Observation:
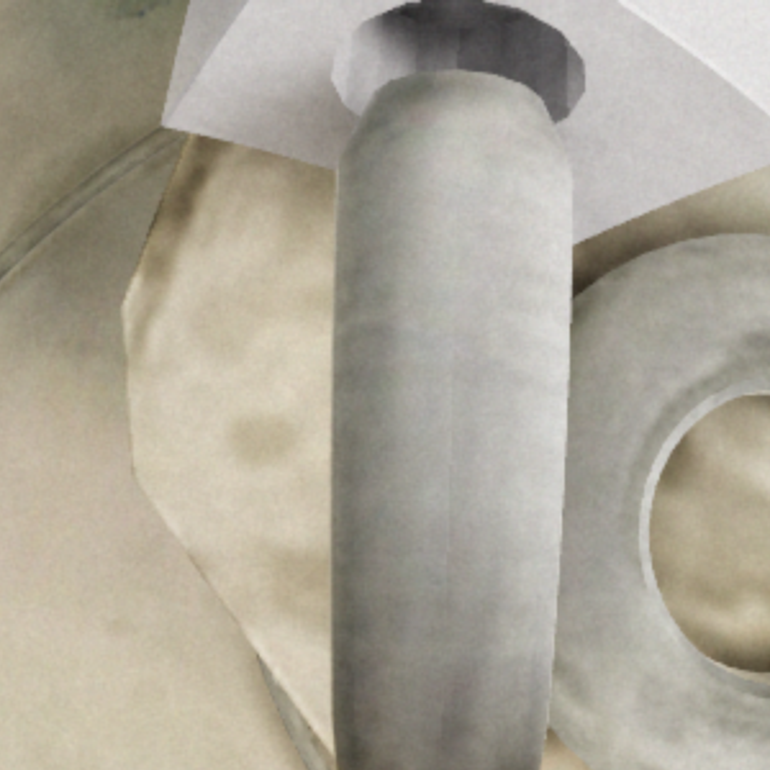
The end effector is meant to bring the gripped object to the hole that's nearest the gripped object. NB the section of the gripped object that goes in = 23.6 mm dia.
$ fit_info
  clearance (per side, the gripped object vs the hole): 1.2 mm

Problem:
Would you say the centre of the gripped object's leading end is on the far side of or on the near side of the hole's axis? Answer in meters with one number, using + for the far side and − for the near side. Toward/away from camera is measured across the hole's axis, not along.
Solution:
0.000
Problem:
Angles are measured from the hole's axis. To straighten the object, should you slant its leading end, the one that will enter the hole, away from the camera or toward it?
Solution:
away
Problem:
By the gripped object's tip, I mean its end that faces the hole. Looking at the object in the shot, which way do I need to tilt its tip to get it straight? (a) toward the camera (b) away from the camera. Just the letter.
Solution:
b
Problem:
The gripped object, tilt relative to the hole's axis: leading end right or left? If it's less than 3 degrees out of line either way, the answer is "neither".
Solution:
neither
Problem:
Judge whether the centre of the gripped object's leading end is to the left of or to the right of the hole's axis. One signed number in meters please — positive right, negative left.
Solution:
0.000
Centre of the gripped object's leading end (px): (456, 105)
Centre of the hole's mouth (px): (458, 79)
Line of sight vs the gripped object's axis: 65 degrees
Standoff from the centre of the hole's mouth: 0.004 m
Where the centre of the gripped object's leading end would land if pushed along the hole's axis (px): (457, 80)
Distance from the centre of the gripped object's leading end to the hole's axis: 0.000 m
